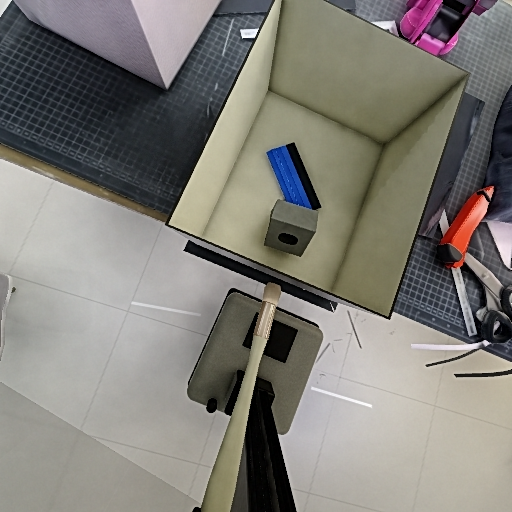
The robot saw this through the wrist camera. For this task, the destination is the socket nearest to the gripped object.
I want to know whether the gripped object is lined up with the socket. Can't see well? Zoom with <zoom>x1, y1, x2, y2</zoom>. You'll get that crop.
<zoom>190, 210, 370, 390</zoom>
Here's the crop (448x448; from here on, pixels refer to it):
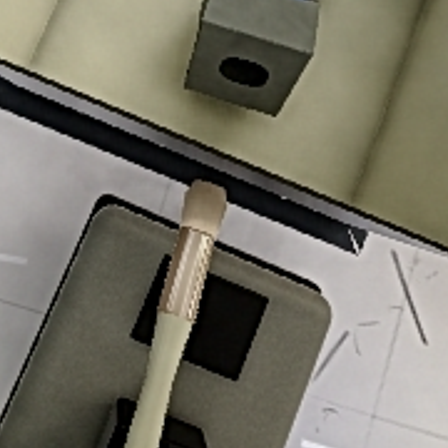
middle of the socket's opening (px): (243, 72)
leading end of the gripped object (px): (209, 186)
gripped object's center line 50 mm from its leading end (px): (173, 322)
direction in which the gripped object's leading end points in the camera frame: [0.28, -0.74, 0.61]
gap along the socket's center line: 59.0 mm
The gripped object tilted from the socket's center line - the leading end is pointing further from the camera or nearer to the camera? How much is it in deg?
further, 2 degrees
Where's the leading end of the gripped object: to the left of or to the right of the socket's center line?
left
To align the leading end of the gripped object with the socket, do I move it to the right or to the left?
right
